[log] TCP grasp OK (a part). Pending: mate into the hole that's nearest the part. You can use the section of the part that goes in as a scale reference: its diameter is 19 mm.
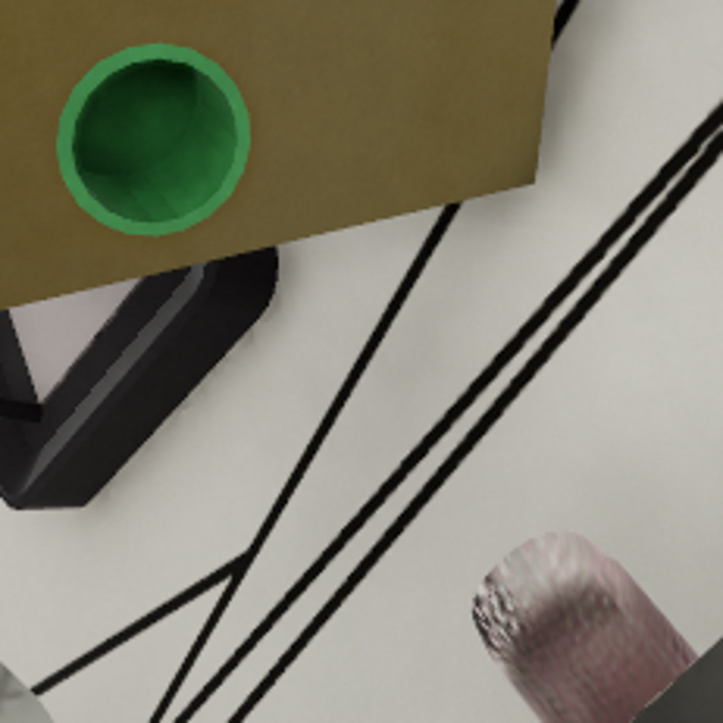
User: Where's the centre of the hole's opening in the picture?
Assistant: (157, 144)
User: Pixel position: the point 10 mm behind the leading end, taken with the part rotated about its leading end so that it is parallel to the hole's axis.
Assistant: (567, 624)
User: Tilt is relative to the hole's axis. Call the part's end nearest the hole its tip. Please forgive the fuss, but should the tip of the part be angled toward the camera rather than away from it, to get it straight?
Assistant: No
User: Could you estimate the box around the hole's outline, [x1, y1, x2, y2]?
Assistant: [71, 58, 237, 223]
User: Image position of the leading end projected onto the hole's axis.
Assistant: (518, 567)
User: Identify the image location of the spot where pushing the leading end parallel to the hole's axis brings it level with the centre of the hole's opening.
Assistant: (158, 145)
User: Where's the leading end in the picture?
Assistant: (518, 567)
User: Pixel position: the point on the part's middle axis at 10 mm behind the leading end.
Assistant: (569, 629)
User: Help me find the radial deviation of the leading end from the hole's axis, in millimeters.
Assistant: 0.2
